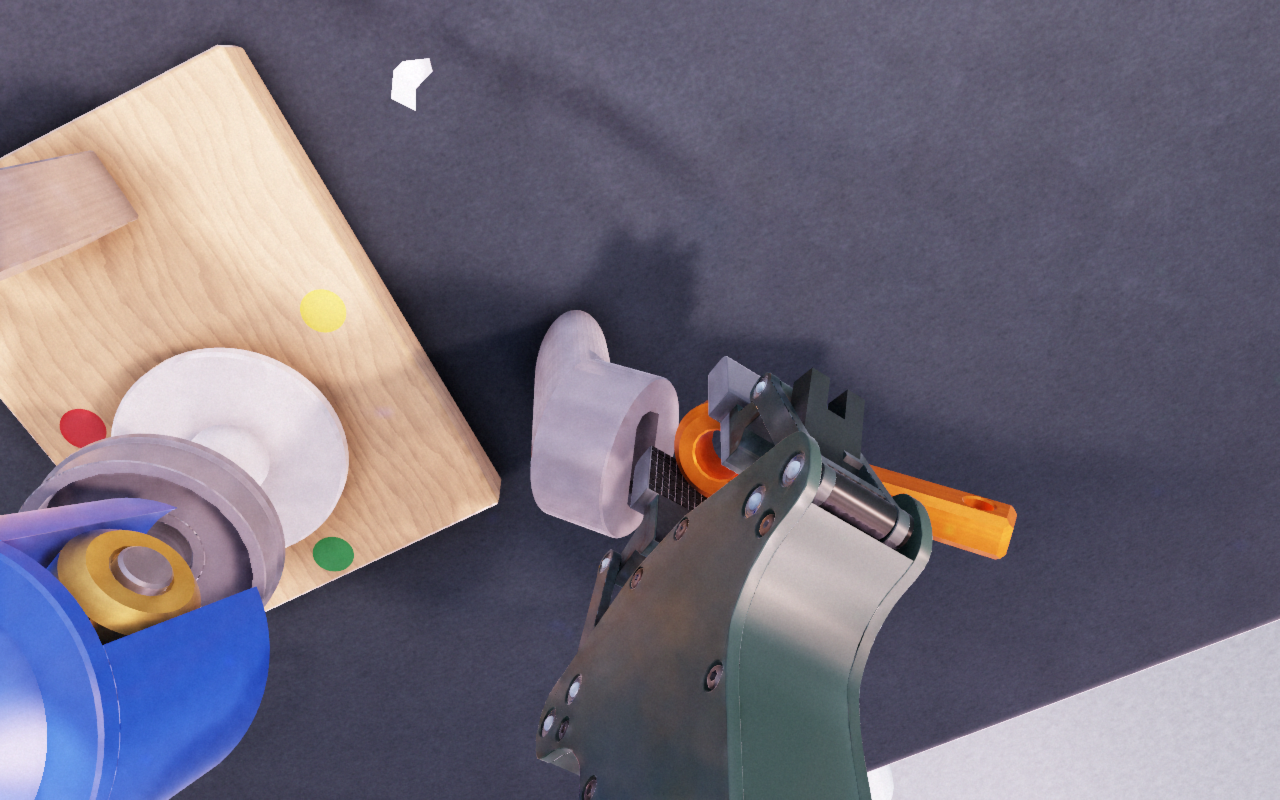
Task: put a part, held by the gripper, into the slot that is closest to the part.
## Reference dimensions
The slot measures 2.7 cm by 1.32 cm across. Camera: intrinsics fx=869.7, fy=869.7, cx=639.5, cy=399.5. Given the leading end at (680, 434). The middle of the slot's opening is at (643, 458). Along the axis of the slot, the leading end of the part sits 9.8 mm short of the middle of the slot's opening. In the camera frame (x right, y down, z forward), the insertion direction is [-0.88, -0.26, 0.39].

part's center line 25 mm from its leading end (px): (771, 462)
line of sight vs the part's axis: 69.3°
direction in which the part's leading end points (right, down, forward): [-0.88, -0.25, 0.41]
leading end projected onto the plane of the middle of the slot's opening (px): (646, 424)
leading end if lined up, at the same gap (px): (676, 469)
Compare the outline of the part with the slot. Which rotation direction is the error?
Clockwise
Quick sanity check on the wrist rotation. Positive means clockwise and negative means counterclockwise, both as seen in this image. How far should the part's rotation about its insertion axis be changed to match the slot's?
-1.9°
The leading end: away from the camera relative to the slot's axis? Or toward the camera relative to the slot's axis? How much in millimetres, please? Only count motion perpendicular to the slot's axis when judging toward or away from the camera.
4.7 mm toward
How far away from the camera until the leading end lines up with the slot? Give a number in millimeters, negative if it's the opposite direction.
4.7
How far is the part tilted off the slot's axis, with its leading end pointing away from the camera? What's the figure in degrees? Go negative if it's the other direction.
0.9
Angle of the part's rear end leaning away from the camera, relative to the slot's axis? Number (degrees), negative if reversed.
-0.9
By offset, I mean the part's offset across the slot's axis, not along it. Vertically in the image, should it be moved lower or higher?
Lower
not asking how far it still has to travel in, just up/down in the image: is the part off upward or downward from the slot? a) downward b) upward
b
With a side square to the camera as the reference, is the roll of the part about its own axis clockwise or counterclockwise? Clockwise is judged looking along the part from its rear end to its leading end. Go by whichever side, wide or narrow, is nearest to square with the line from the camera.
counterclockwise
